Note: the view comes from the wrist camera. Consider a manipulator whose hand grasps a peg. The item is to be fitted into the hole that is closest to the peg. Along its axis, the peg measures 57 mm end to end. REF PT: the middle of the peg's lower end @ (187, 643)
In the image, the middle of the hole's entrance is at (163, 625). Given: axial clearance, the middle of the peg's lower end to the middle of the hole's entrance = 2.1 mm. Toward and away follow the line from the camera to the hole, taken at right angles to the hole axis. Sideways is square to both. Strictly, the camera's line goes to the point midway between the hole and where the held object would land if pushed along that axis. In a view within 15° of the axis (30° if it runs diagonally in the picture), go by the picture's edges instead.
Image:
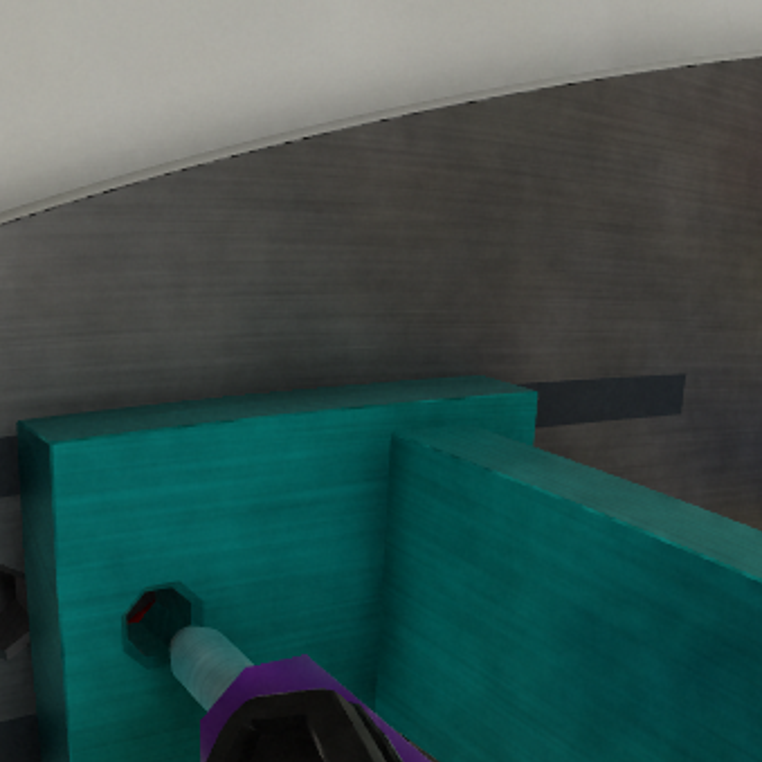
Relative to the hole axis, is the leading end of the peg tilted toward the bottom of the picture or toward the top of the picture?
Up

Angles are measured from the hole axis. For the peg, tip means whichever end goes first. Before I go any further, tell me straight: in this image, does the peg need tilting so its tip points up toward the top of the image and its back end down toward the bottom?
No

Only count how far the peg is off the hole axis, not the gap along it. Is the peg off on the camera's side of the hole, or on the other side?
the other side

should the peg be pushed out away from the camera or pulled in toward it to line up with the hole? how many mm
pulled in toward the camera, 3.3 mm

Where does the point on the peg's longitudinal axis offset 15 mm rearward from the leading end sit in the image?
(238, 695)

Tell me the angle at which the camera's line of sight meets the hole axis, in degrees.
33 degrees

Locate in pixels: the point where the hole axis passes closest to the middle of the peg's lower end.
(170, 631)

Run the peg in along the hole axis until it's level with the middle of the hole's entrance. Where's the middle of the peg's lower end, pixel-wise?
(180, 637)
